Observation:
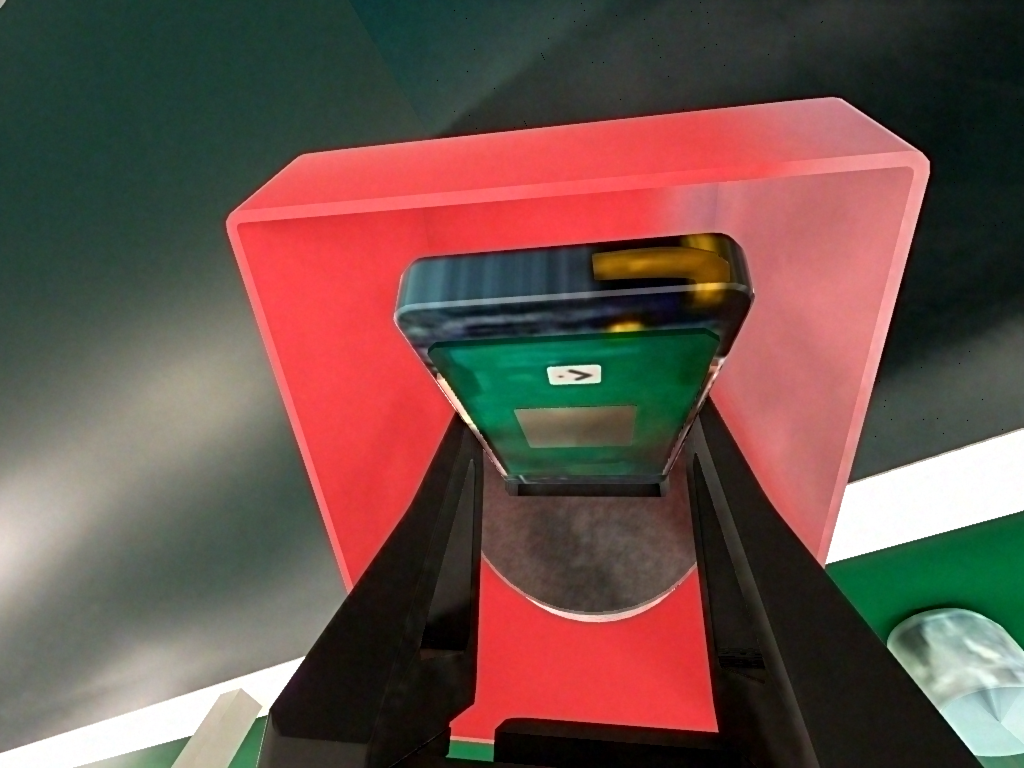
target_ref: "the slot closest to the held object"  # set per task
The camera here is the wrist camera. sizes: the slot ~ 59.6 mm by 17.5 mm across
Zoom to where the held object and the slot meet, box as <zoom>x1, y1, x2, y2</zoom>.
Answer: <zoom>390, 110, 940, 660</zoom>
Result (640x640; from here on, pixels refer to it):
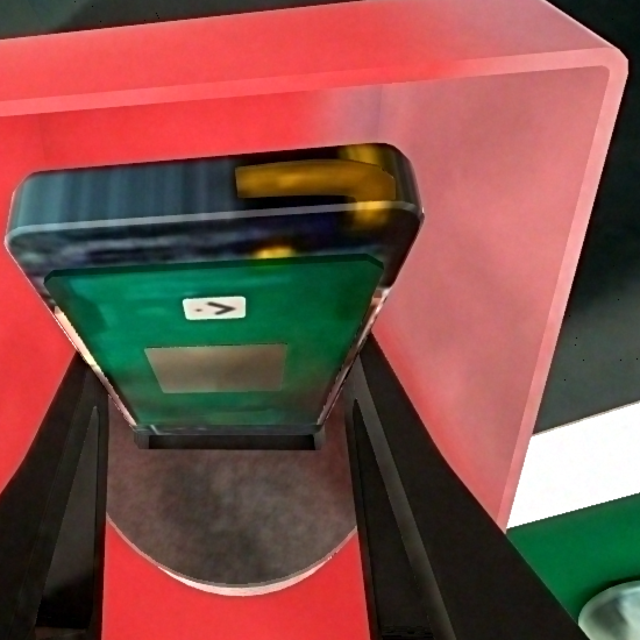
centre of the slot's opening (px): (226, 422)
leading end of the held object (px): (225, 418)
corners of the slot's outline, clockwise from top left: (136, 397), (320, 395), (326, 450), (133, 449)
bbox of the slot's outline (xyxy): [133, 395, 326, 450]
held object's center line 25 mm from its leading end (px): (222, 392)
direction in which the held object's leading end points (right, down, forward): [0.16, 0.43, 0.89]
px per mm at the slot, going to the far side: 3.0
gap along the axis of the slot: 6 mm
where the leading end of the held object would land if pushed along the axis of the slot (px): (225, 424)

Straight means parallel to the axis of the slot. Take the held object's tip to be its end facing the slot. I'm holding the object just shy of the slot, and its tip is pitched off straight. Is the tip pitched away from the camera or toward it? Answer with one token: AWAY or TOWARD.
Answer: AWAY

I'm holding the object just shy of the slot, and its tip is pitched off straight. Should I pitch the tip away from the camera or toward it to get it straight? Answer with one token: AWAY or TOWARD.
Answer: TOWARD

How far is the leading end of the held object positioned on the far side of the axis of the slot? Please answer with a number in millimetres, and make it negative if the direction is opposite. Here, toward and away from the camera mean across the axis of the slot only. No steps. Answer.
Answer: -1
